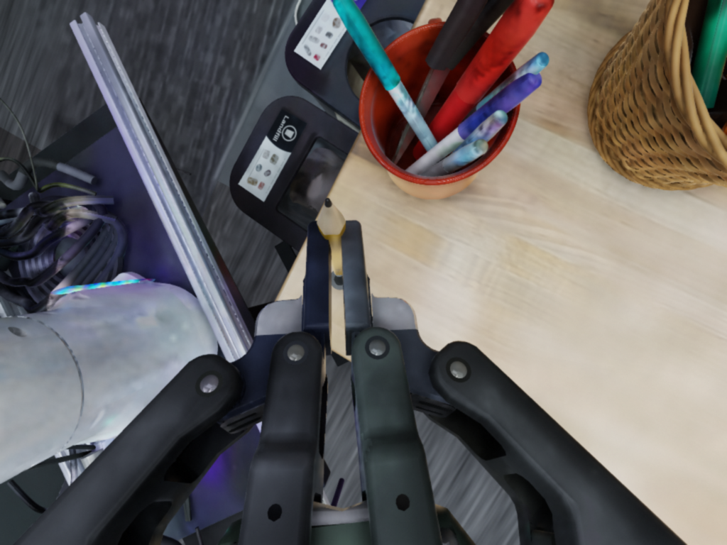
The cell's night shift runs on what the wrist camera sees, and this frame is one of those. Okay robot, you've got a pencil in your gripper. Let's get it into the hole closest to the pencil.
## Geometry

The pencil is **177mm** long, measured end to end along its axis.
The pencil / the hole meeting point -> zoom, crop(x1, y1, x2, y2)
crop(290, 210, 390, 310)
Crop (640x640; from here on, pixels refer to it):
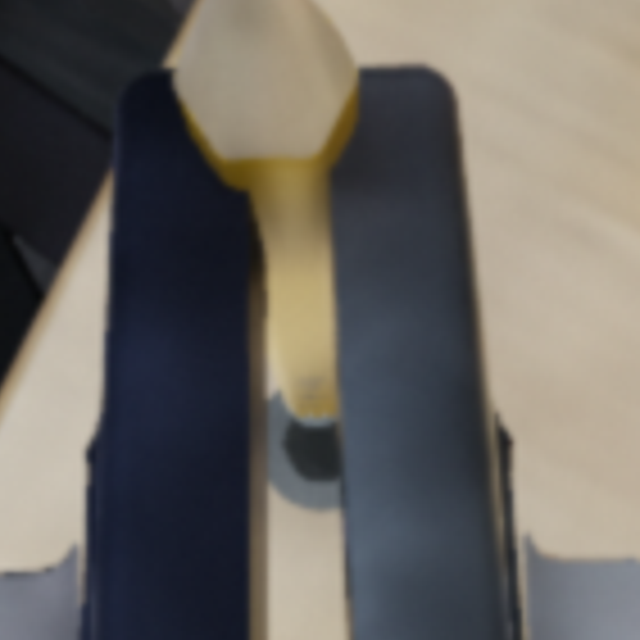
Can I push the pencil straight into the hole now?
No. Swing the pencil's rear end 13 degrees left and 8 degrees toward the bottom of the picture, pivoting on its leading end. Shift the pencil 0.001 m left and 0.006 m toward the bottom of the picture. Then push it straight in.
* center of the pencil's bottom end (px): (317, 394)
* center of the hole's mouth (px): (321, 442)
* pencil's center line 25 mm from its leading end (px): (313, 373)
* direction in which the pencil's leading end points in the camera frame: [-0.06, 0.09, 0.99]
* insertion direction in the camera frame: [0.18, -0.05, 0.98]
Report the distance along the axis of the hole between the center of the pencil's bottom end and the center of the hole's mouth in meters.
Unclear from nearly end-on: probably 0.000 to 0.027 m. A side view would settle it.
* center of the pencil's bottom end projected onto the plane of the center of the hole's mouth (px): (330, 391)
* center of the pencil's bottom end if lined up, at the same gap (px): (308, 446)
